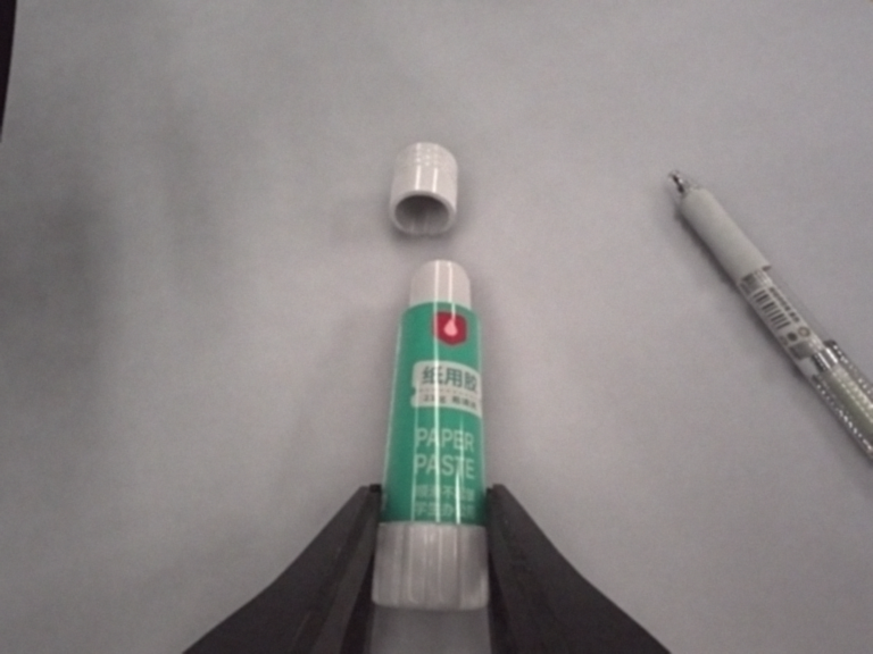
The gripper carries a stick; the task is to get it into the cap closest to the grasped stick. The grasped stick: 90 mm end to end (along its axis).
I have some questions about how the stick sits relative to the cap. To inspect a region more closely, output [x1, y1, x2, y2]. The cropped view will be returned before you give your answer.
[210, 70, 660, 520]
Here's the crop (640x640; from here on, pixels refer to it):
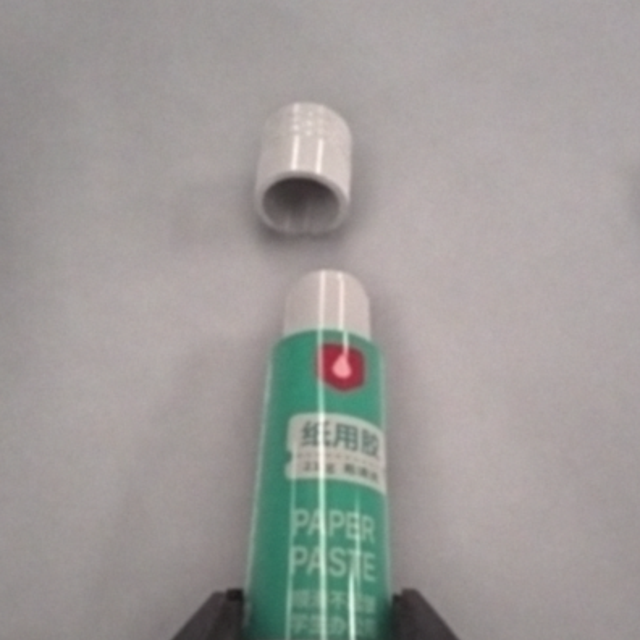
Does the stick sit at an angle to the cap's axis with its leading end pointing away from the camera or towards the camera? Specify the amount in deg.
away, 6°
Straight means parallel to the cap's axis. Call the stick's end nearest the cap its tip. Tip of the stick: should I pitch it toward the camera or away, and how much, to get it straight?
Toward, 6°
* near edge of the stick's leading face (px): (331, 269)
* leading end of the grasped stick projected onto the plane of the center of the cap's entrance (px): (333, 202)
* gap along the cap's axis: 29.1 mm
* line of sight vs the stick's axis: 50°
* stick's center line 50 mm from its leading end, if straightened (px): (315, 506)
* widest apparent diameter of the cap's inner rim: 78 px
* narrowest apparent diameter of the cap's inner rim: 55 px
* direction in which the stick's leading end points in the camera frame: [0.03, -0.85, 0.53]
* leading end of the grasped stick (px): (328, 294)
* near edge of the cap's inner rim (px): (302, 177)
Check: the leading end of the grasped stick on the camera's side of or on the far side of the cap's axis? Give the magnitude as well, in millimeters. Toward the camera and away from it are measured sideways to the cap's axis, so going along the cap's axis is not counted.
camera's side, 2.6 mm
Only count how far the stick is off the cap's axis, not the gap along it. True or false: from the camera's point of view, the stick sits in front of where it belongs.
True
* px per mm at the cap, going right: 3.7
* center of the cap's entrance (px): (301, 206)
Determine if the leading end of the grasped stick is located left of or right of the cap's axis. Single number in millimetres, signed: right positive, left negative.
+8.5
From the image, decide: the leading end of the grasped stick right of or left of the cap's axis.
right
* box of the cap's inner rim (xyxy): [262, 176, 340, 232]
